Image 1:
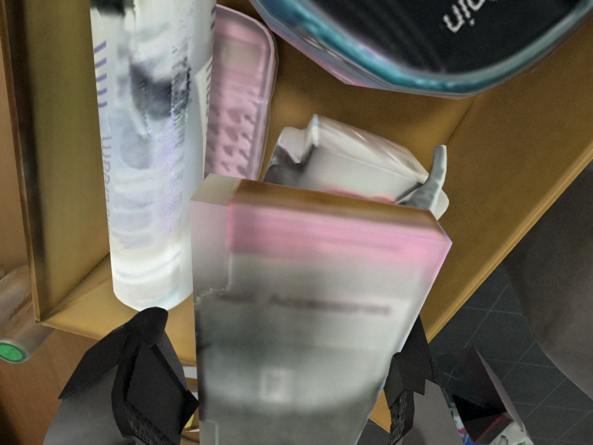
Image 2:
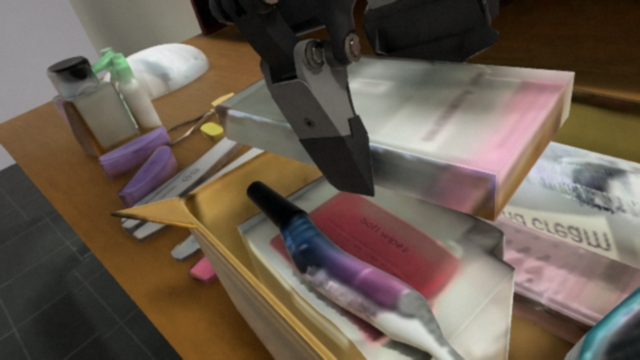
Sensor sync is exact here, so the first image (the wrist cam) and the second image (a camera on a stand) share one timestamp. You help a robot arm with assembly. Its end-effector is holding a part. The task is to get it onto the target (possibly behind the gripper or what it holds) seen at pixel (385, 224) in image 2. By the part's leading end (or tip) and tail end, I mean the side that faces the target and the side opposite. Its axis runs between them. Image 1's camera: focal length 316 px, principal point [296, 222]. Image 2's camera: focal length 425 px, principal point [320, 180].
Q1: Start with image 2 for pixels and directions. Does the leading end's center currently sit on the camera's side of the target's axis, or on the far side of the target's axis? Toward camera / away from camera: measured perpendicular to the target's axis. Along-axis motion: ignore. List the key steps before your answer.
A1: Image 2: leading end at [377, 128], target at [385, 224]
Image 1: leading end at [292, 337], target at [297, 257]
Let g be the gap along the axis, d the offset away from image 2's camera, and s the offset to the right in image 2
s ≈ 3.0 mm
In image 2 it looks 44.1 mm out along the axis: 0.74 g + 0.68 d - 0.01 s = 44.1
In image 1 it looks 0.5 mm across the axis (right is positive): -0.83 d - 0.56 s = 0.5
Solving: g = 62.0 mm, d = -2.6 mm
Answer: camera's side

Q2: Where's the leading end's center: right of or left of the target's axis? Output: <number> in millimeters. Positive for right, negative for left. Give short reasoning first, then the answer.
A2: Leading end at [377, 128], target at [385, 224]
Gap along the axis ≈ 62.4 mm
Pushed straight on, it lands at [391, 226]
Its miss has a component of 5.4 px right
Scale that way ≈ 1.83 px/mm
Offset = 5.4 / 1.83 = 3.0 mm
Answer: 3.0

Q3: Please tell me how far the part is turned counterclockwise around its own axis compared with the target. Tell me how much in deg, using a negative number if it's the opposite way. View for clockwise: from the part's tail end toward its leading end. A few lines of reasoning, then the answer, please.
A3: Across its leading end, its midline runs from [274, 107] to [537, 162]
Matched to the target, that would run from [294, 94] to [515, 186]
So it's rolled about 13° counterclockwise
Answer: 13
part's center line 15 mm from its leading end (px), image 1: [289, 369]
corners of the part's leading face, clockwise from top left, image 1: [209, 173], [431, 206], [339, 432], [209, 415]
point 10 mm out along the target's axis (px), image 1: [296, 268]
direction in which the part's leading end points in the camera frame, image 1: [0.04, -0.51, 0.86]
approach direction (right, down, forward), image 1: [0.05, -0.50, 0.86]
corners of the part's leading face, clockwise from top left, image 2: [227, 139], [314, 79], [568, 115], [498, 223]
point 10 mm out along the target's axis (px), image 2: [383, 210]
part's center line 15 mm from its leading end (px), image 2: [372, 99]
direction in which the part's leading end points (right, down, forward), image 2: [0.21, 0.79, 0.58]
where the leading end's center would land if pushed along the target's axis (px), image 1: [298, 252]
